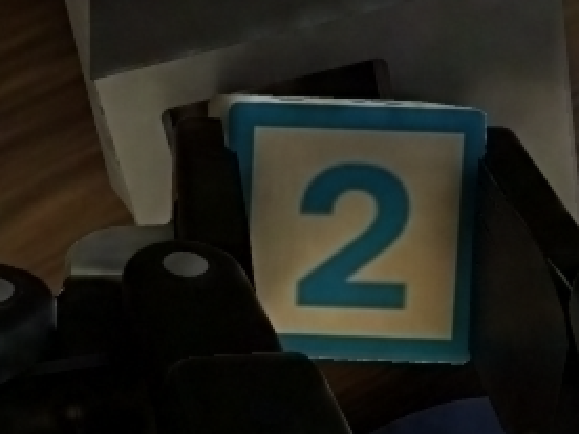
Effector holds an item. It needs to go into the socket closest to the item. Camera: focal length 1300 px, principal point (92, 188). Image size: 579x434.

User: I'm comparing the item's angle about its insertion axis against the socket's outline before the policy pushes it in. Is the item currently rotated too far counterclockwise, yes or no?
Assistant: No.

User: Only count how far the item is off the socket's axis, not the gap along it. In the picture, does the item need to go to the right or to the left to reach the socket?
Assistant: It needs to go to the left.

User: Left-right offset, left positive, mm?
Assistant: -1.6 mm

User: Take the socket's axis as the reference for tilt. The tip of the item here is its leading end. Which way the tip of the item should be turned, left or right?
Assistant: It should be turned to the right.

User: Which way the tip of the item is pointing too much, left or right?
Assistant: It points too much to the left.

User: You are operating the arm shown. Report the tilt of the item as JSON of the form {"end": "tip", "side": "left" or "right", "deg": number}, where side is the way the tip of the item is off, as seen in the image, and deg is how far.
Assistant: {"end": "tip", "side": "left", "deg": 6.8}

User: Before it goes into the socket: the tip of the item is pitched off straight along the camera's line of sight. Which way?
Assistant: Away from the lens
